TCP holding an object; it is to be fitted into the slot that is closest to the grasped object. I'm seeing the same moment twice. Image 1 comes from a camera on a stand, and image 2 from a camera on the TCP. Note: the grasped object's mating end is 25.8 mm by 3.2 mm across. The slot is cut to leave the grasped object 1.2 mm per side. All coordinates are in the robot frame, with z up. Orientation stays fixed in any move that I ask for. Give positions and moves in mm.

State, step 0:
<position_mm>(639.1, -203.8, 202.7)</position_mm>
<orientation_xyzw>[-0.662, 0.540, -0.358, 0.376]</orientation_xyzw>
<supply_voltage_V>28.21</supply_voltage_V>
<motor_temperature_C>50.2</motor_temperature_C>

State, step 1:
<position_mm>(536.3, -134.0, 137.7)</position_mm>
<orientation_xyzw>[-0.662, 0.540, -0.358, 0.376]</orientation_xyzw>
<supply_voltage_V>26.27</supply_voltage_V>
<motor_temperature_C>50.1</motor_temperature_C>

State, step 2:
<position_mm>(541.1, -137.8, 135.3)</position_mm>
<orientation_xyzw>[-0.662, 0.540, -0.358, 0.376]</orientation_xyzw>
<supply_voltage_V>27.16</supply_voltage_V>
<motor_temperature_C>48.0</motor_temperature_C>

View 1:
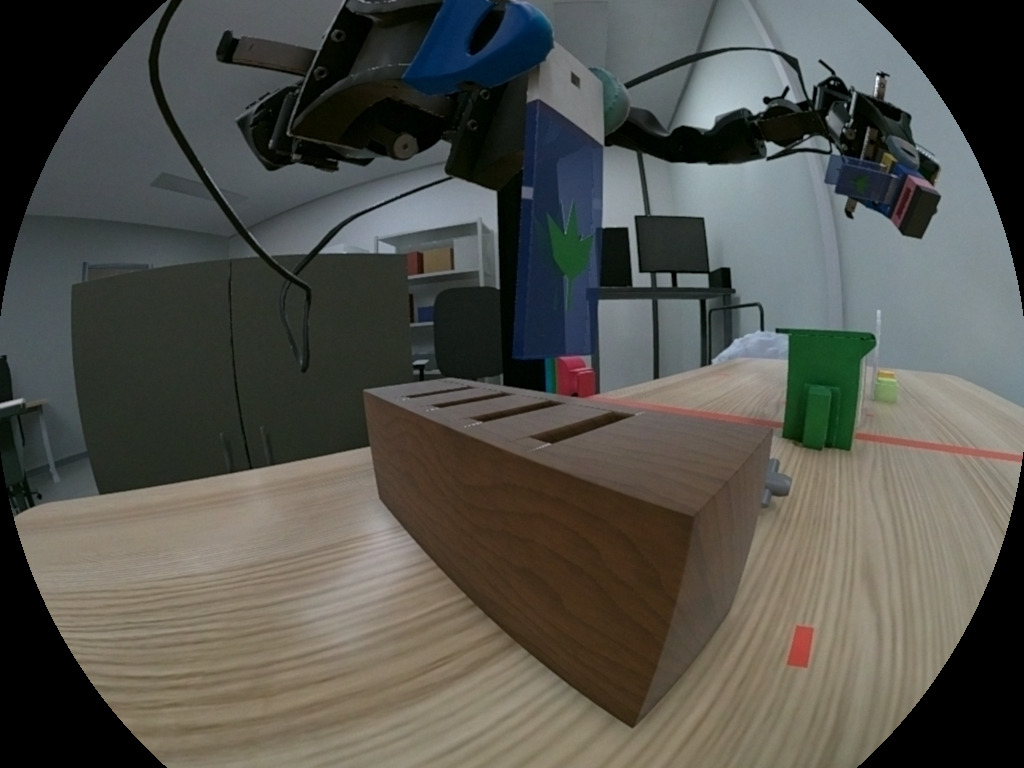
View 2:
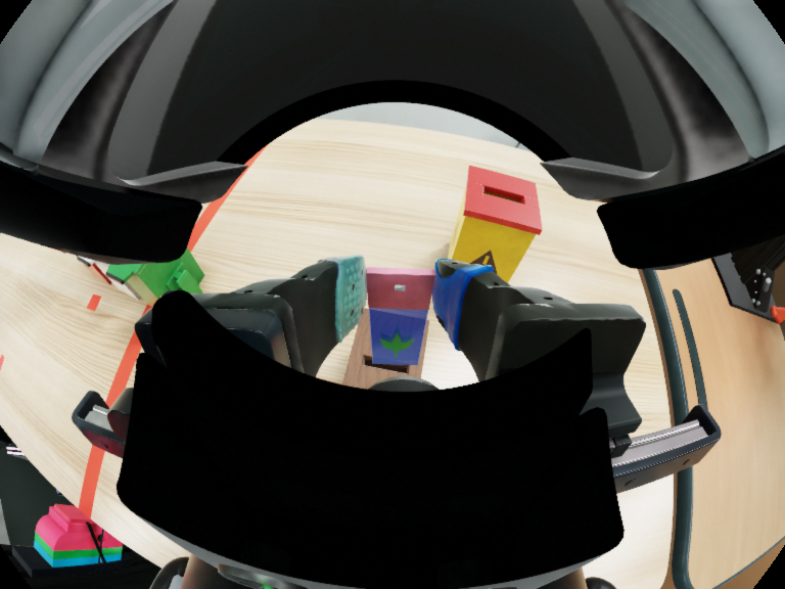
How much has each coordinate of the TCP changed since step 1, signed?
(4.8, -3.8, -2.4)
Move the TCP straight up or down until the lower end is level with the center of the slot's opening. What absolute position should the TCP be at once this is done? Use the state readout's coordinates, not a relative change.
(541.1, -137.8, 119.5)
